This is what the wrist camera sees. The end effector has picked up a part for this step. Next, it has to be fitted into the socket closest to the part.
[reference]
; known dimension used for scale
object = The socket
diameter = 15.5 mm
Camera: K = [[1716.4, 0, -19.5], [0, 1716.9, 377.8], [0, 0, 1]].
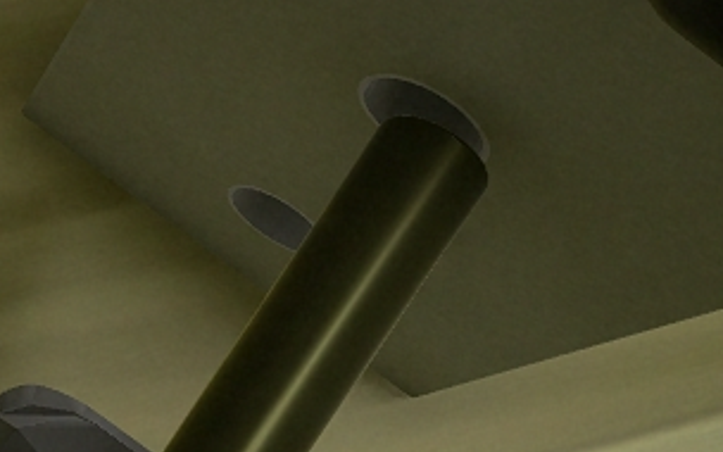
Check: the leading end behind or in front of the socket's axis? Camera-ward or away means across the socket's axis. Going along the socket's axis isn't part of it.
In front
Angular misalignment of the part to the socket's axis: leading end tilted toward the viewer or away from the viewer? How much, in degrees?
Away, 1°
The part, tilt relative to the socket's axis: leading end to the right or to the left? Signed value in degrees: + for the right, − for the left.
-1
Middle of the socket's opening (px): [422, 121]
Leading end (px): [436, 151]
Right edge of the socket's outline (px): [481, 157]
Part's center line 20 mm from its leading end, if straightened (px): [340, 295]
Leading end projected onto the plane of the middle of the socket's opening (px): [465, 107]
